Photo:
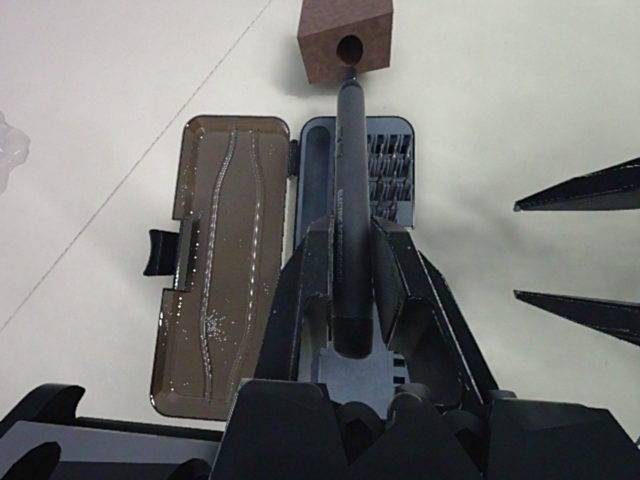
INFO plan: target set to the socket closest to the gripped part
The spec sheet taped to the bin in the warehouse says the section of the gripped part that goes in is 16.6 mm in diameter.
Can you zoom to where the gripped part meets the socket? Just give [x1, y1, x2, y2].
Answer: [260, 0, 420, 160]
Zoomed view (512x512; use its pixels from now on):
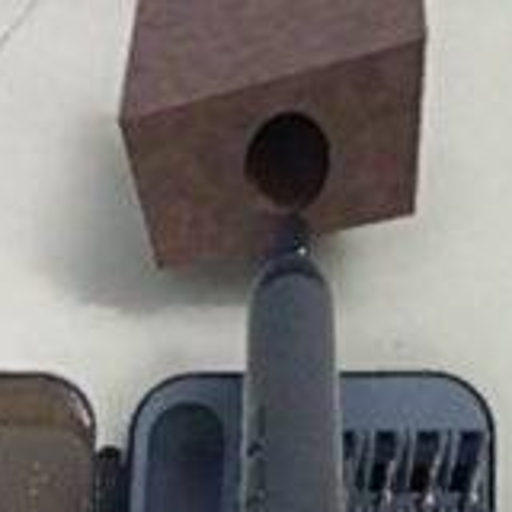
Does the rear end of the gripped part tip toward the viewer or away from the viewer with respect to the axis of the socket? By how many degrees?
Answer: 0°
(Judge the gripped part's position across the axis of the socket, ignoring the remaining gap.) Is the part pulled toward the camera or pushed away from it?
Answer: pushed
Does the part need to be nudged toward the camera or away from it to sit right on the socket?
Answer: Toward it
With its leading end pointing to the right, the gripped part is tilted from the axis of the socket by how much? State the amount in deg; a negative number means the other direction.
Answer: -1
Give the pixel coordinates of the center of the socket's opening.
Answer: (286, 167)
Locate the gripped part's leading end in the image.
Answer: (289, 233)
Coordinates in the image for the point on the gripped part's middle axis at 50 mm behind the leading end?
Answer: (291, 426)
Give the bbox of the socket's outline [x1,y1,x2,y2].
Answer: [244, 111, 330, 216]
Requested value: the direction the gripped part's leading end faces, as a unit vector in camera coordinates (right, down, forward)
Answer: [0.05, -0.94, 0.35]
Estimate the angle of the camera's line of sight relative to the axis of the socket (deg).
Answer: 28°
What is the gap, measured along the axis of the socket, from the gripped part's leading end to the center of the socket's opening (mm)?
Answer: 17.8 mm
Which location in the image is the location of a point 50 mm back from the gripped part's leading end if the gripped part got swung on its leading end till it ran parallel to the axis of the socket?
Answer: (286, 427)
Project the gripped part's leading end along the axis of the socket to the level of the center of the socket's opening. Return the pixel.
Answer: (290, 176)
